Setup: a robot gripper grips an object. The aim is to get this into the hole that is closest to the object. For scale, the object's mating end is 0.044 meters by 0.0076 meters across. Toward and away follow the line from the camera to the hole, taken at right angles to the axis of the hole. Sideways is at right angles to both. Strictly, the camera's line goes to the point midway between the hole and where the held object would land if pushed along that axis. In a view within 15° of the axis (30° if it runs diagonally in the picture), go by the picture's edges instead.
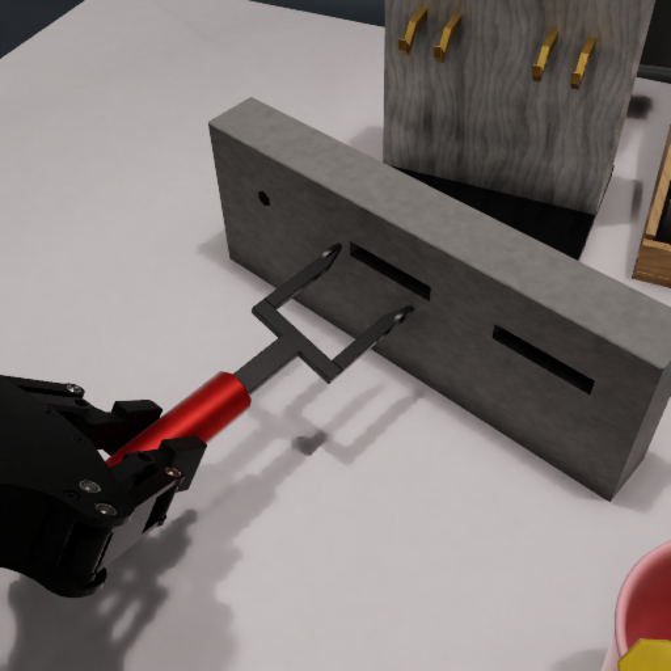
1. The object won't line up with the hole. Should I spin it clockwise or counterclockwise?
Spin it 16.4° counterclockwise.
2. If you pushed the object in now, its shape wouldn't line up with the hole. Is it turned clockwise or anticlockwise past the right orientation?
It's turned clockwise past it.
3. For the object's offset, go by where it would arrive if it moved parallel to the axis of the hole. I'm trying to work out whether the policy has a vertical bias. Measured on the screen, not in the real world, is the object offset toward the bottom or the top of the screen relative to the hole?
Top
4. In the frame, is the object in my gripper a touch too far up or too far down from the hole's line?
up
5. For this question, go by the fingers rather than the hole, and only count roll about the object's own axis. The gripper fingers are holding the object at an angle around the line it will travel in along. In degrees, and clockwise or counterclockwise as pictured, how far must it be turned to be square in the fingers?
17.2 degrees, counterclockwise
